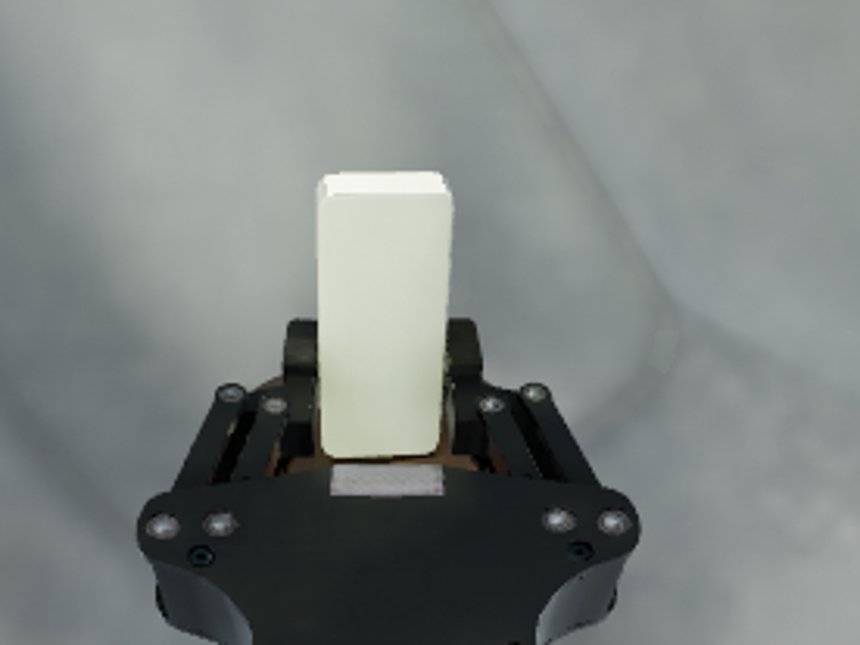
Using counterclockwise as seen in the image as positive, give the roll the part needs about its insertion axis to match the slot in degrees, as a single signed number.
5

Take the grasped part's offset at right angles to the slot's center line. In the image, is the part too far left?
Yes

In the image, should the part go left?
No

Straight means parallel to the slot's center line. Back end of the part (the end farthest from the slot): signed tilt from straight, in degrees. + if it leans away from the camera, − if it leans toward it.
8°

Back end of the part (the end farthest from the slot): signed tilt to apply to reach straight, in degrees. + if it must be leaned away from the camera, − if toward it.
-8°

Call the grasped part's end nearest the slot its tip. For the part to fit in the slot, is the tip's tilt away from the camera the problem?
No

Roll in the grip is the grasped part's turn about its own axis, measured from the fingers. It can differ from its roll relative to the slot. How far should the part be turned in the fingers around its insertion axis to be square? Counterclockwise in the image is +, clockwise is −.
-3°

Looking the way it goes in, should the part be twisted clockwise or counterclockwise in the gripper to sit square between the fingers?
It should be twisted clockwise in the gripper.

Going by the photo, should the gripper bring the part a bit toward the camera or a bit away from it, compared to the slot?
A bit away from the camera, 3 mm.

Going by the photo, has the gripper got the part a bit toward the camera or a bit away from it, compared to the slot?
A bit toward the camera, 3 mm.
